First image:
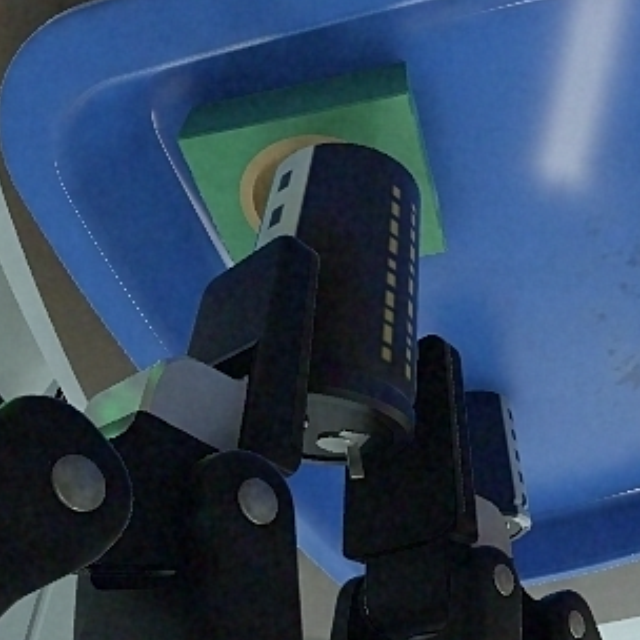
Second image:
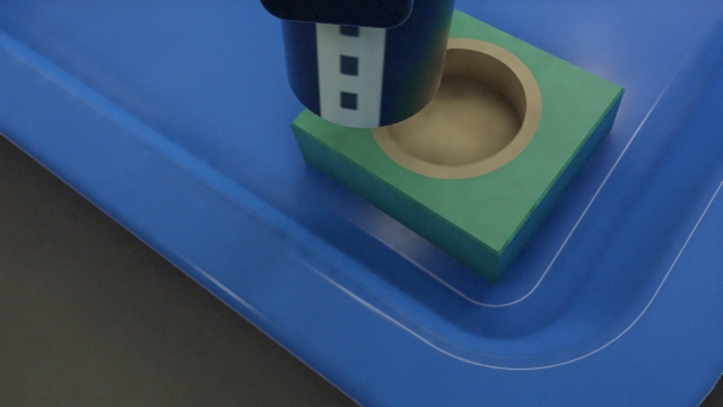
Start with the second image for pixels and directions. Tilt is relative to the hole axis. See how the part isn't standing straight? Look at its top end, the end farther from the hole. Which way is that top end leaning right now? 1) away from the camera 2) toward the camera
1
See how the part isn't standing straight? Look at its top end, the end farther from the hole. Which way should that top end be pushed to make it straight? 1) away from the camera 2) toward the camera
2
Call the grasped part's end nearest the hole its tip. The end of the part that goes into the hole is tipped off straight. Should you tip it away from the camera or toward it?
away
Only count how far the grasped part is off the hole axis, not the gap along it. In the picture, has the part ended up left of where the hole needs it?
Yes
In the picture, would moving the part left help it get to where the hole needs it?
No
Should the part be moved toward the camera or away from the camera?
away from the camera
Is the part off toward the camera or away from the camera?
toward the camera
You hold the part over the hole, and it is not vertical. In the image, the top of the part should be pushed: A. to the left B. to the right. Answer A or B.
A
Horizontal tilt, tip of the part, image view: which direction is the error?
Left
